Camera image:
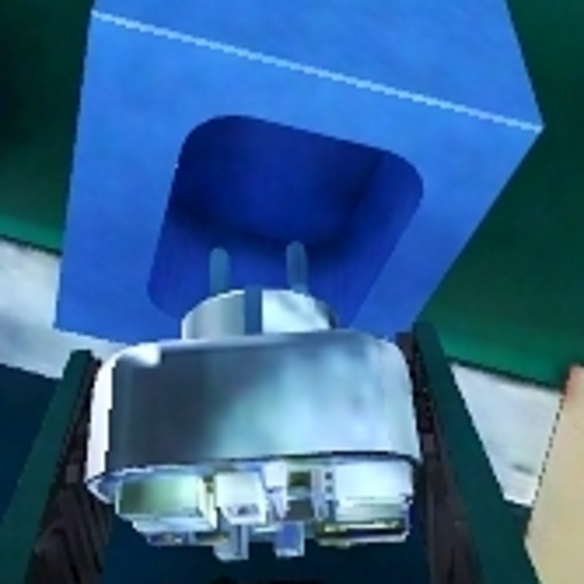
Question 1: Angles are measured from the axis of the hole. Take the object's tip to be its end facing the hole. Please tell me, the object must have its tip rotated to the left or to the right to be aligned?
To the right.

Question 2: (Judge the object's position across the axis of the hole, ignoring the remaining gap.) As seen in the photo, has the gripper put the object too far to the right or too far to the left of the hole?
It has put it too far to the left.

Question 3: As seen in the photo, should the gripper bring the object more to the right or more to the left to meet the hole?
It should bring it more to the right.

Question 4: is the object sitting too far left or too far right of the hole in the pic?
too far left

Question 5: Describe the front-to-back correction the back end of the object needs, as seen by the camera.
Leaning toward the camera

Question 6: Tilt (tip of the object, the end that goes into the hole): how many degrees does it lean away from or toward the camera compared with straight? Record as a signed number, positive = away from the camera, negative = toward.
-12°

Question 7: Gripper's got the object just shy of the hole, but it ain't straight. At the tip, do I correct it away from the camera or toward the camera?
Away

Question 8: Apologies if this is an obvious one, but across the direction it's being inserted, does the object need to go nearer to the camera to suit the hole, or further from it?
further

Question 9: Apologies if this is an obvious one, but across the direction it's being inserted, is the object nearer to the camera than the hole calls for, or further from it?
nearer

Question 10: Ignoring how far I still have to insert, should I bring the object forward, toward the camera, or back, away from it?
I should bring it back.

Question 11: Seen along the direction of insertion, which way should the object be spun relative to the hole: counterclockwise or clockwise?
It should be spun clockwise.

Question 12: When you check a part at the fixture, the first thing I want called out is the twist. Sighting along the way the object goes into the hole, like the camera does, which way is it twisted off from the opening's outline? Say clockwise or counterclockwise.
counterclockwise
